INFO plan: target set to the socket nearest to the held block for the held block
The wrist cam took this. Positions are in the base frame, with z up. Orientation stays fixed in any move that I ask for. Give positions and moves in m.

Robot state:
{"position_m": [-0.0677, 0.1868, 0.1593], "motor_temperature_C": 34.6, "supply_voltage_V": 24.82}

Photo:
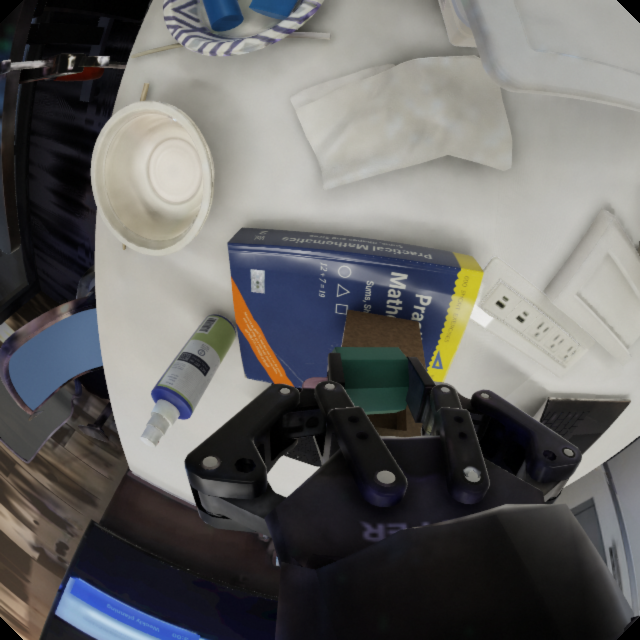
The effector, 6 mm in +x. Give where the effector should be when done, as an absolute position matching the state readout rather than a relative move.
[-0.0617, 0.1868, 0.1593]
